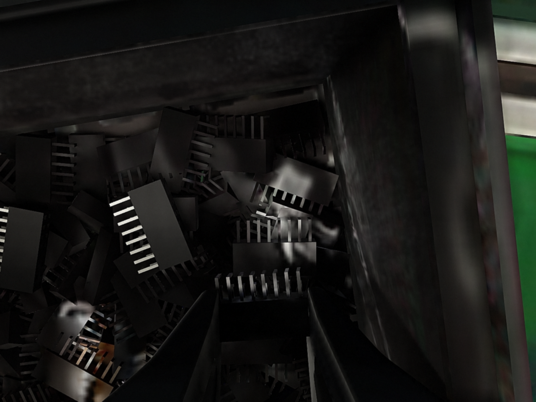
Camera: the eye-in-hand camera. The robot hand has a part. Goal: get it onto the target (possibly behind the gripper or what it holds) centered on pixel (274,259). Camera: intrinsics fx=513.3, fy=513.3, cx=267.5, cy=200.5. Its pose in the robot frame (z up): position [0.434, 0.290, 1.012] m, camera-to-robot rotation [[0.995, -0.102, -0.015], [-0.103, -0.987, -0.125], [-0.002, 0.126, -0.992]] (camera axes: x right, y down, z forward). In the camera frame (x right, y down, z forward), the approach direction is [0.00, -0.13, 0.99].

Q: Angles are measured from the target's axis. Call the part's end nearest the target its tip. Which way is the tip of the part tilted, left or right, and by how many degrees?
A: Right, 6 degrees
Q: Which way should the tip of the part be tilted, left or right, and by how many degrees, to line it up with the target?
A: Left, 6 degrees
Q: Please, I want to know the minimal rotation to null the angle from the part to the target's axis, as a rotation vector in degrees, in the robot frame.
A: [3, 6, 0]
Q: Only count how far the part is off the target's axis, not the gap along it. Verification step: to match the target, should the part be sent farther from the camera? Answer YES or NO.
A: NO
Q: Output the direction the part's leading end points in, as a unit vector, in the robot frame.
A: [0.10, -0.05, -0.99]
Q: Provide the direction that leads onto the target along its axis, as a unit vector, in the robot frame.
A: [0.00, 0.00, -1.00]
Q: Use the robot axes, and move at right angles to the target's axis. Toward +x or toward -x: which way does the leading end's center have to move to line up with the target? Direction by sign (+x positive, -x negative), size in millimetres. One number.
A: 3.5
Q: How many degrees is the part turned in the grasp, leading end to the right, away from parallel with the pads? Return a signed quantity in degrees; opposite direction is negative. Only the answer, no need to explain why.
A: 8
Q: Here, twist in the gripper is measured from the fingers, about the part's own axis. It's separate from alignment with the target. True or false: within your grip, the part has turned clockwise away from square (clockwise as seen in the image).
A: False
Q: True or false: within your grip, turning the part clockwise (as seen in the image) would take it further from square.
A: False
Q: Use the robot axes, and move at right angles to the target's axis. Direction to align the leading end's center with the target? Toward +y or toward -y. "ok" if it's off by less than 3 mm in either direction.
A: +y
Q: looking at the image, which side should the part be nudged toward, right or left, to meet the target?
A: right
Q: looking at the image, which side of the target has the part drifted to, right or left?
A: left
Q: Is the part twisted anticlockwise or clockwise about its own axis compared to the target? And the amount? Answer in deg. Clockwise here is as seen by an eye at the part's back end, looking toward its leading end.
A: anticlockwise, 5°
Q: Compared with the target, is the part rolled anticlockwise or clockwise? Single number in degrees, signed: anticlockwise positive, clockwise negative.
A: 5
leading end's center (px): [262, 301]
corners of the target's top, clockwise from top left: [232, 243], [316, 241], [316, 276], [233, 277]
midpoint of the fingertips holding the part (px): [263, 309]
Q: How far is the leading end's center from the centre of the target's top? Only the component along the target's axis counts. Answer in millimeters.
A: Can't tell exactly from nearly end-on: about 10 to 24 mm. A side view would help.
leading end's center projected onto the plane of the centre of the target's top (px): [263, 284]
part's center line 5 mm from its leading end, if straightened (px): [262, 308]
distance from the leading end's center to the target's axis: 6.9 mm
